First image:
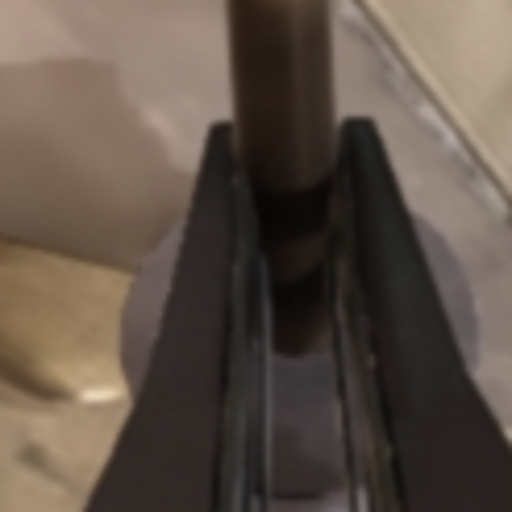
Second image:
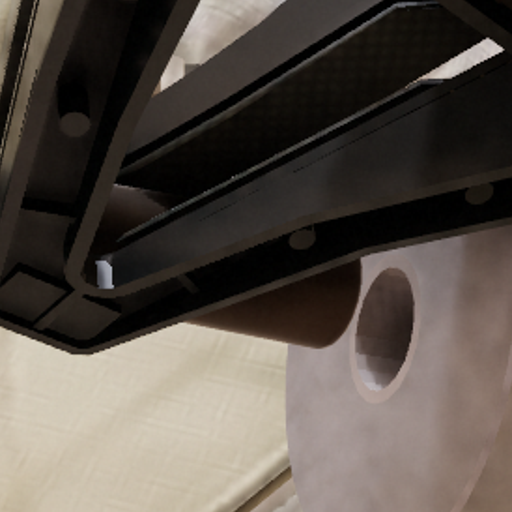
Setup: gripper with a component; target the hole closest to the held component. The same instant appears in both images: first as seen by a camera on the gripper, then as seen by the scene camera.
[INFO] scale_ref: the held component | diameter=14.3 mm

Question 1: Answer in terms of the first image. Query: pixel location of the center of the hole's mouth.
(299, 316)

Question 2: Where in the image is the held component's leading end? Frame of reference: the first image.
(295, 320)

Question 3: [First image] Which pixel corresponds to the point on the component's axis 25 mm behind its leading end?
(290, 229)

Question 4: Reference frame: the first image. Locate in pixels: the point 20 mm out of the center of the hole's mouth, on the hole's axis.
(295, 250)

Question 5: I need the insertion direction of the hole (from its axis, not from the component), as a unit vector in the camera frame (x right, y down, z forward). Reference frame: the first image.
[0.02, 0.58, 0.81]

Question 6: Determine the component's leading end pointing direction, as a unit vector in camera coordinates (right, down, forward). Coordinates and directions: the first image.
[0.02, 0.58, 0.82]

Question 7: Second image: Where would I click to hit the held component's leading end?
(339, 290)

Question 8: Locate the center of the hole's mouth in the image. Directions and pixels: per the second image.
(383, 328)

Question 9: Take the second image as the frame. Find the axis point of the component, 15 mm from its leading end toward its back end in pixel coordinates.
(220, 267)

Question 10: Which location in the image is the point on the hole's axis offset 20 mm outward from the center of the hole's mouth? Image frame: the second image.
(231, 302)

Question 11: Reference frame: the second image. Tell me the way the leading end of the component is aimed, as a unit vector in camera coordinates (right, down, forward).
[0.89, 0.15, 0.43]

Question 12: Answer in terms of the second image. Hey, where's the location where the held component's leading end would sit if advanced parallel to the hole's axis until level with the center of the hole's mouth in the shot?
(403, 302)

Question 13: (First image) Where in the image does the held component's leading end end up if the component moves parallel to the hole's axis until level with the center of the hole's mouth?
(297, 345)

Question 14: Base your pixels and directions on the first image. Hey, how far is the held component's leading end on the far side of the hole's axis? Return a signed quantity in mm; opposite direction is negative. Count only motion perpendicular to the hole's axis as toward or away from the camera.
-5.3

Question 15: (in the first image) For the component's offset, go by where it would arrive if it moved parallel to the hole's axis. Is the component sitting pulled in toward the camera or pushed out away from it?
Pulled in toward the camera, 5.3 mm.

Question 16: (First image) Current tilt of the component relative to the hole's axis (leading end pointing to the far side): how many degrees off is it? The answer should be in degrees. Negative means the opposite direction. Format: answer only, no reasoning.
+1

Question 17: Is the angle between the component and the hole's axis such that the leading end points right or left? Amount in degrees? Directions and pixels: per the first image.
0°
